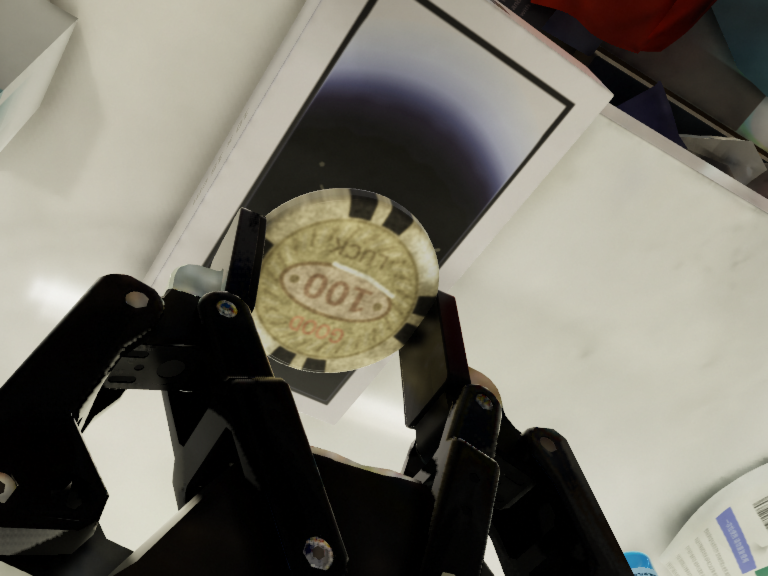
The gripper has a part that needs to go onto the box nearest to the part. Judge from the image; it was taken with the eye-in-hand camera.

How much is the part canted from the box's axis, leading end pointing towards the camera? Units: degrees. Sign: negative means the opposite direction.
-1
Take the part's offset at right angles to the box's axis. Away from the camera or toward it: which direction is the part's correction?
Away from the camera.
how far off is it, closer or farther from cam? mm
closer, 15.4 mm
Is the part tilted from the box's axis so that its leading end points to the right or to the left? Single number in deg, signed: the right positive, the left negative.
0
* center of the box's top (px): (349,227)
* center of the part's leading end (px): (334,280)
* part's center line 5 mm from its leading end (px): (335,290)
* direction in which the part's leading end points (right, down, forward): [-0.10, -0.56, 0.82]
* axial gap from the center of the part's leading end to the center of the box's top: 55.3 mm
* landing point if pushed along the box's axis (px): (328,189)
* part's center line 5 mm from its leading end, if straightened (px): (335,290)
